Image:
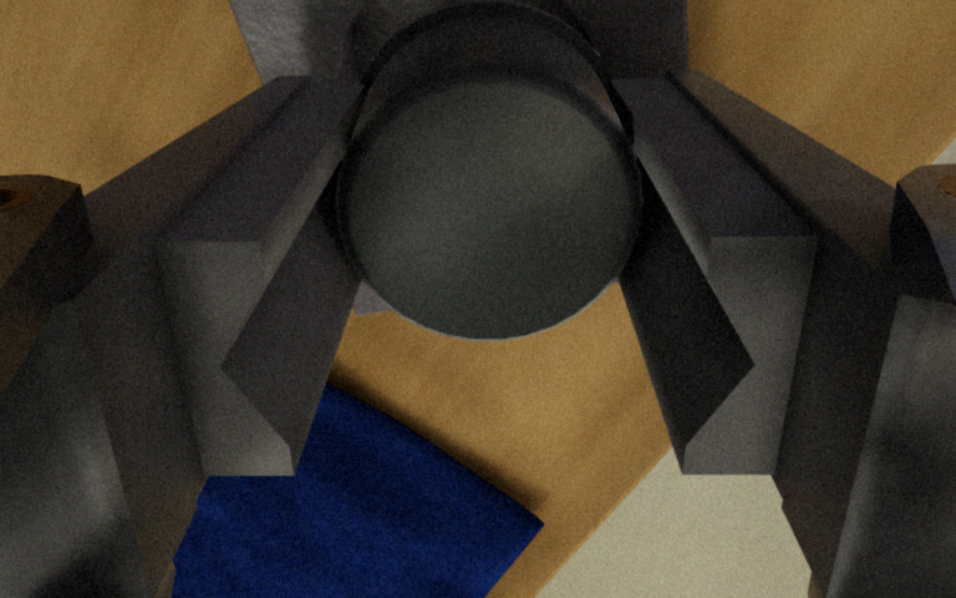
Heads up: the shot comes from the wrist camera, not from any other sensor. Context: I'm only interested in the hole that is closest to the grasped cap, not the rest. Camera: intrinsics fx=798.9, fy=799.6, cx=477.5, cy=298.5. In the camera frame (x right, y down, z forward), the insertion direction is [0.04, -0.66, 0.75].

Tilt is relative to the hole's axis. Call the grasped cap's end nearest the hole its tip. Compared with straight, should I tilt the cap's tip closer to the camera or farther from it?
Closer to the camera.
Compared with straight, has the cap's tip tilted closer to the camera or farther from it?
Farther from the camera.
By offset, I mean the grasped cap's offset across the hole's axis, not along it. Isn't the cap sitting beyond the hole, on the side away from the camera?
Yes
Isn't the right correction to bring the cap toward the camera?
Yes
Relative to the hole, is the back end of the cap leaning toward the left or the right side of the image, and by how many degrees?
Toward the right side, 2 degrees
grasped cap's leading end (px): [486, 141]
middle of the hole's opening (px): [467, 99]
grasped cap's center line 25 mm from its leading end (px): [489, 219]
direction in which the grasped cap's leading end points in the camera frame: [0.00, -0.52, 0.85]
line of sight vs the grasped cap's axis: 20°
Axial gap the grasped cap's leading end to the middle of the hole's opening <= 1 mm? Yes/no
no
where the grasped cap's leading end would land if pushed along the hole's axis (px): [489, 109]
